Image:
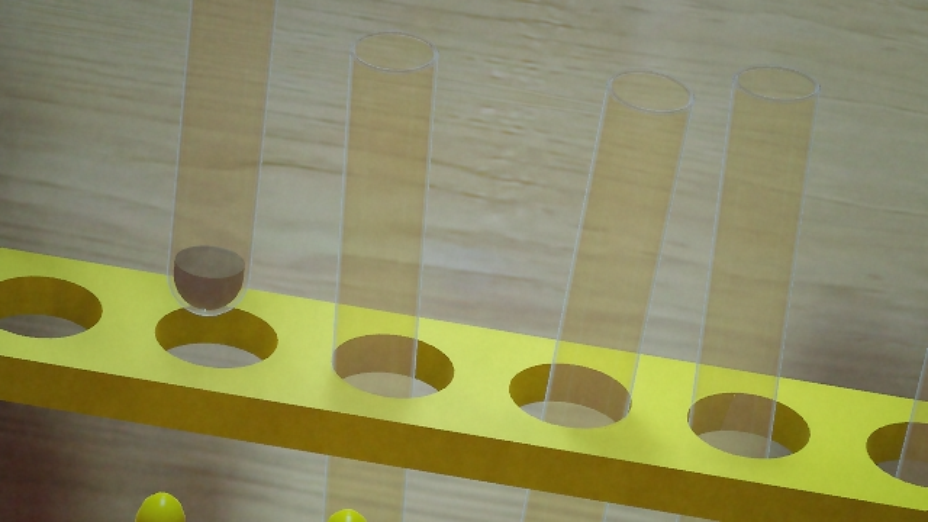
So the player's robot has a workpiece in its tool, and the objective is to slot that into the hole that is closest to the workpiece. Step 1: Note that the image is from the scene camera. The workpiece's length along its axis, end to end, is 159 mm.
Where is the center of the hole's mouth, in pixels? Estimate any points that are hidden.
x=216, y=336
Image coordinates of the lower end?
x=205, y=310
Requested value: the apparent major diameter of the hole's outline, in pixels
123 px
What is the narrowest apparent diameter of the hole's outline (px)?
62 px
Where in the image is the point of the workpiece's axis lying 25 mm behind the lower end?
x=216, y=186
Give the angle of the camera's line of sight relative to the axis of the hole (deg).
60°
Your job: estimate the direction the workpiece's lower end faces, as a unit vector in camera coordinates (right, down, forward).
[-0.11, 0.89, 0.45]
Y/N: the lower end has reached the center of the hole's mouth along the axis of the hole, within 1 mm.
No
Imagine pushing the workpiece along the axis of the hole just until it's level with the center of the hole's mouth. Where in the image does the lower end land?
x=203, y=329
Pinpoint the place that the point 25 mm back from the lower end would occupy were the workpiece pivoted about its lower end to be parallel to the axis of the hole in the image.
x=217, y=189
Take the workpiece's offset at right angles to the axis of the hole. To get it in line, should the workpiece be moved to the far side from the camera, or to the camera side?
To the camera side, 2.1 mm.
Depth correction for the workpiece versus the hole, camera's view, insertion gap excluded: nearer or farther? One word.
nearer
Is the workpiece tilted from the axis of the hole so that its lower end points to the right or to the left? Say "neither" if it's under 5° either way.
neither
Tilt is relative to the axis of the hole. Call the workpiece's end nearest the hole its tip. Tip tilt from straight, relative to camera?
2° toward the camera.
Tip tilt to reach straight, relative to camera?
2° away from the camera.
